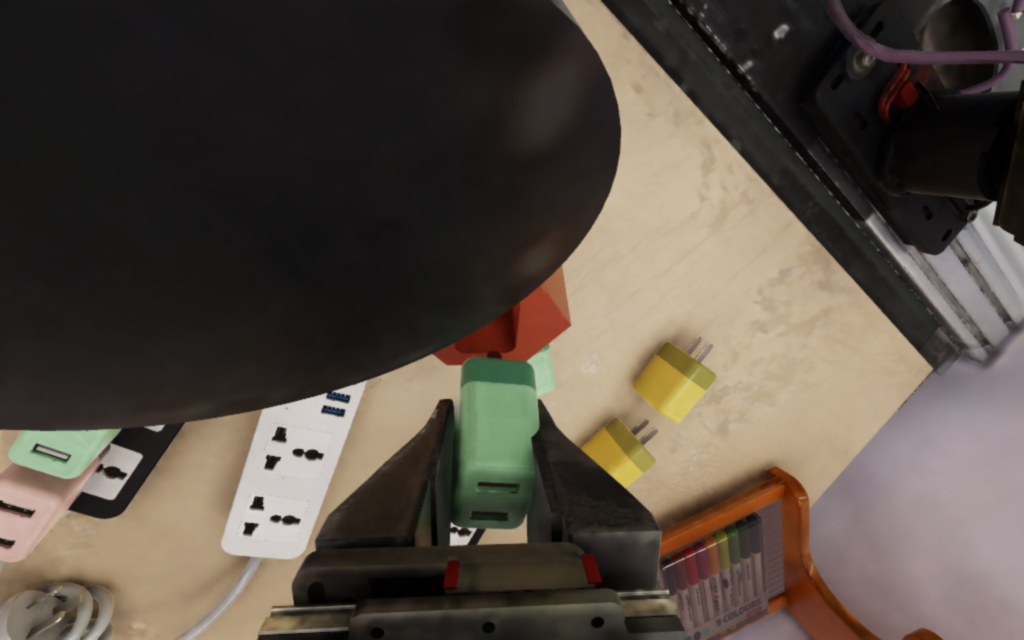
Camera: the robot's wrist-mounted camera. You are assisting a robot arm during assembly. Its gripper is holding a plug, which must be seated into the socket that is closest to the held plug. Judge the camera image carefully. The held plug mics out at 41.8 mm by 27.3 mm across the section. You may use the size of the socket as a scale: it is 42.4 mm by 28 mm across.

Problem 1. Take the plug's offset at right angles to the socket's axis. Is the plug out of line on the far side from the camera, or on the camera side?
On the far side from the camera, 3.7 mm.
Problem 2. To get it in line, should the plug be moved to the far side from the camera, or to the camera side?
To the camera side, 3.7 mm.
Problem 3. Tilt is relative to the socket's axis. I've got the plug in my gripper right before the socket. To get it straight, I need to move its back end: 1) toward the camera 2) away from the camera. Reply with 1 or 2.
2
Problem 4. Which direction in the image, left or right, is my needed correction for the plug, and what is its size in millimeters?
Left, 2.1 mm
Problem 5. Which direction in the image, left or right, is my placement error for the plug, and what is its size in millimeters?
Right, 2.1 mm
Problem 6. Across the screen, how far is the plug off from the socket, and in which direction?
2.1 mm to the right
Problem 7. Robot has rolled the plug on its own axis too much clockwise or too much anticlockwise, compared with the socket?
clockwise
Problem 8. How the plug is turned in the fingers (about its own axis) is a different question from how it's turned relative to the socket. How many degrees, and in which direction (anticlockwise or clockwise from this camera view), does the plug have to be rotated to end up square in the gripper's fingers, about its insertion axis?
9°, anticlockwise
